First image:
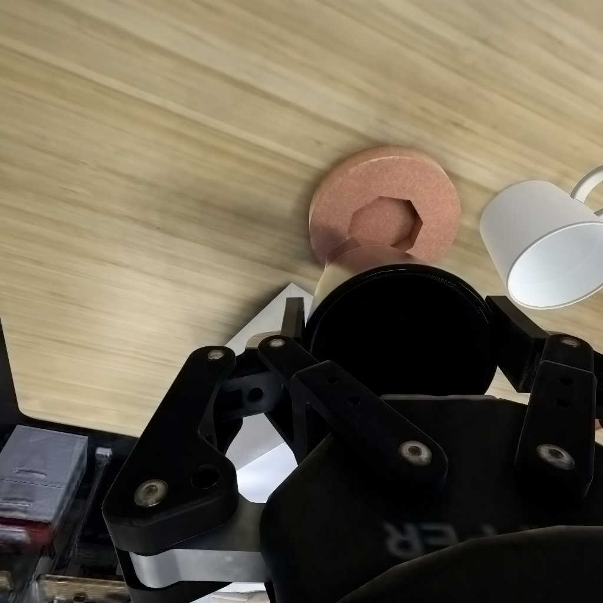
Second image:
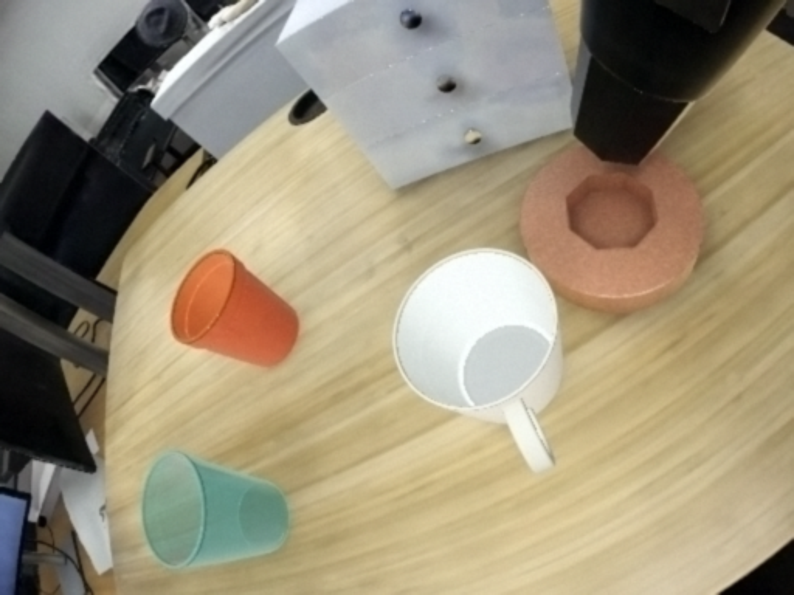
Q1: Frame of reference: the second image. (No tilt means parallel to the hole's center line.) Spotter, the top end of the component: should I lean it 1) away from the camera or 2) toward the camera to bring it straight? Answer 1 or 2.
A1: 1
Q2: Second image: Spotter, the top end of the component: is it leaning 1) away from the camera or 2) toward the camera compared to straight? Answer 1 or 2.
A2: 2
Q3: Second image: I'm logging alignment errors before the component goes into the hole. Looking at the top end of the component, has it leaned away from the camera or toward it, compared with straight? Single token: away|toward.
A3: toward
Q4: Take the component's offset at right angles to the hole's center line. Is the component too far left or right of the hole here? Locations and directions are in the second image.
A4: right
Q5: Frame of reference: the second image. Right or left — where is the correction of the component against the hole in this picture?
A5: Left
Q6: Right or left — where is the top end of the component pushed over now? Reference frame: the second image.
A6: It is pushed over to the right.
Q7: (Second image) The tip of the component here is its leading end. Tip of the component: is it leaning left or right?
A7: Left.
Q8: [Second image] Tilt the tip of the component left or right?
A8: Right
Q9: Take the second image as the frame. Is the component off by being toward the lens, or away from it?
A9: Away from the lens, 24.2 mm.
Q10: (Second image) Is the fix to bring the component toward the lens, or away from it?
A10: Toward the lens, 24.2 mm.
